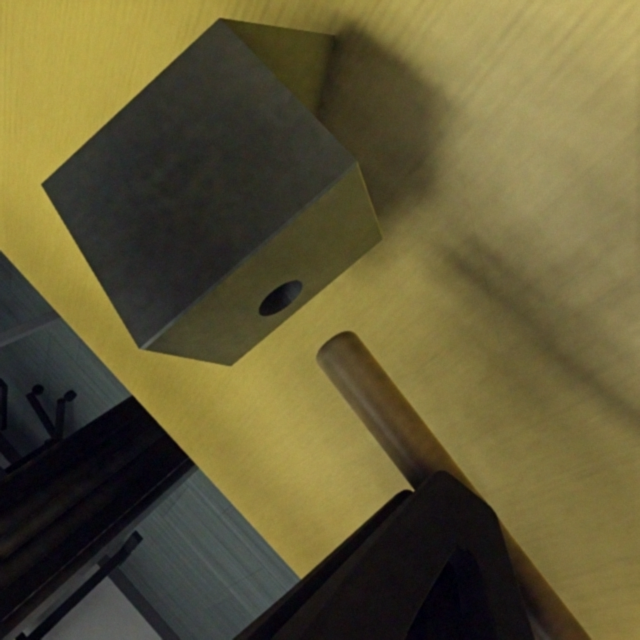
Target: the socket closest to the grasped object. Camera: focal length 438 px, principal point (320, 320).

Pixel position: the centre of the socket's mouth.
(281, 298)

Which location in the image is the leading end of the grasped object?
(331, 342)

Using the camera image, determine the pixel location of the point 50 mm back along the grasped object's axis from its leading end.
(472, 523)

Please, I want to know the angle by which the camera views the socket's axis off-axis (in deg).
66.6 degrees

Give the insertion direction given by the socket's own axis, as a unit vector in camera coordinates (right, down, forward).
[-0.59, -0.75, 0.31]

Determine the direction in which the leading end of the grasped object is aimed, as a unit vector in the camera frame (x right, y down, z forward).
[-0.59, -0.75, 0.31]

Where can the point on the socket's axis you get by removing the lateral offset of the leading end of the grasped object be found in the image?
(316, 345)

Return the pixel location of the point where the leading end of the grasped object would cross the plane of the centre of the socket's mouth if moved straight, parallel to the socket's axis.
(297, 298)

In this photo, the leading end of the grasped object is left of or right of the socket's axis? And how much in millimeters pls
Right, 3.3 mm

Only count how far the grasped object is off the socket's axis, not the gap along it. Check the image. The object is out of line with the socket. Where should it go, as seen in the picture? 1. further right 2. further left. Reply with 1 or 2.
2

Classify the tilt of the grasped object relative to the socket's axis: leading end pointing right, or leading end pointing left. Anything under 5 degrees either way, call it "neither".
neither

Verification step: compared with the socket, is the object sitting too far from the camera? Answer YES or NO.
YES

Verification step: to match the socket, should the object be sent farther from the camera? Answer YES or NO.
NO
